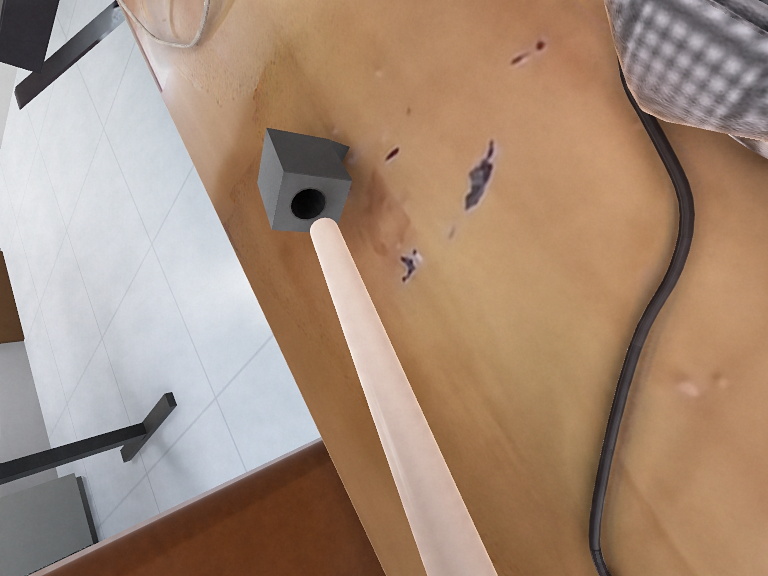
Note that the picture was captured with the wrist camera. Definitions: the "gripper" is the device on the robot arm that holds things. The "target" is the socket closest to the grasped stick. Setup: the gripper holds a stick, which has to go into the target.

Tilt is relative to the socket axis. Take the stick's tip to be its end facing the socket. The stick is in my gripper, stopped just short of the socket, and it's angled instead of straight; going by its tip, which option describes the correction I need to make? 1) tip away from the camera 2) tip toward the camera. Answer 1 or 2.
2

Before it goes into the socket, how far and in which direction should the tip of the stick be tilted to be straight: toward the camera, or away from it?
9.7° toward the camera

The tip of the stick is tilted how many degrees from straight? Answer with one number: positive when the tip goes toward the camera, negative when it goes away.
-9.7°

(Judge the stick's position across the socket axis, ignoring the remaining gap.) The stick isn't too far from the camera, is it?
Yes, it is.

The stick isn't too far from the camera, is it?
Yes, it is.

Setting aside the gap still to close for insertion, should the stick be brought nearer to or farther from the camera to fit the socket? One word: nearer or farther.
nearer

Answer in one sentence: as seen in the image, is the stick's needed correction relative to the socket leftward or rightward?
Its needed correction is leftward.
